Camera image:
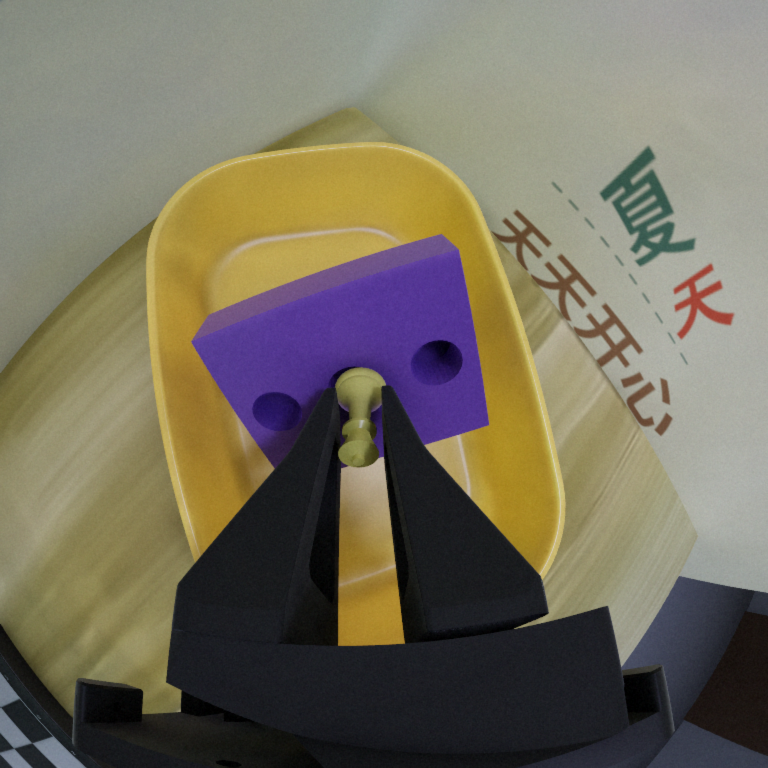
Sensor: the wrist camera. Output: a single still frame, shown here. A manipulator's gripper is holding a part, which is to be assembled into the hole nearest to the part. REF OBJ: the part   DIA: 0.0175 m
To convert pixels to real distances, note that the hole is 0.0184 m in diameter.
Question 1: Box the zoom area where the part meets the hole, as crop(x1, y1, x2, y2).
crop(290, 320, 480, 510)
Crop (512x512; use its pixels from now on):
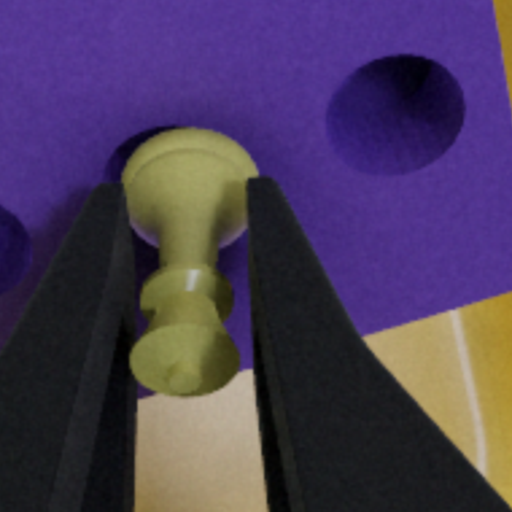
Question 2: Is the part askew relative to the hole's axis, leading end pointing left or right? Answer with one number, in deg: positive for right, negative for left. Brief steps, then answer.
Leading end at (190, 182)
30 mm back along its center line: (191, 354)
If it were straight, that would be at (208, 352)
The difference has a component of 17.5 px left
At about 9.65 px/mm, that's 17.5 / 9.65 = 1.8 mm
Its rear end leans asin(1.8 / 30) = 3° that way, so its leading end points right
So: 3
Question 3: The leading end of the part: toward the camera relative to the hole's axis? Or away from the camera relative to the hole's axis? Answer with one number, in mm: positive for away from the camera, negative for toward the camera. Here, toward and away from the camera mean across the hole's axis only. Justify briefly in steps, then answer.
Leading end at (190, 182), hole at (173, 185)
Gap along the axis ≈ 1.9 mm
Pushed straight in, it lands at (189, 173)
Its miss has a component of 10.2 px toward the camera
Scale that way ≈ 6.31 px/mm
Offset = 10.2 / 6.31 = 1.6 mm
So: -1.6
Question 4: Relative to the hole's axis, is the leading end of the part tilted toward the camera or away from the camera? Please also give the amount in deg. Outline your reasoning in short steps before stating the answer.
If it were straight, the part would be seen about 36° from end-on
It's seen about 37° from end-on
Its rear end leans 37 - 36 = 1° away from the camera, so its leading end points toward the camera
So: toward, 1°
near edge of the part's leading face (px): (185, 124)
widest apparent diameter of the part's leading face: 137 px
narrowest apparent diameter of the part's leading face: 109 px
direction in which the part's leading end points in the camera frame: [-0.05, -0.59, 0.81]
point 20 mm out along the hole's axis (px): (181, 289)
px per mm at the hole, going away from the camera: 6.3
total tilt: 3°
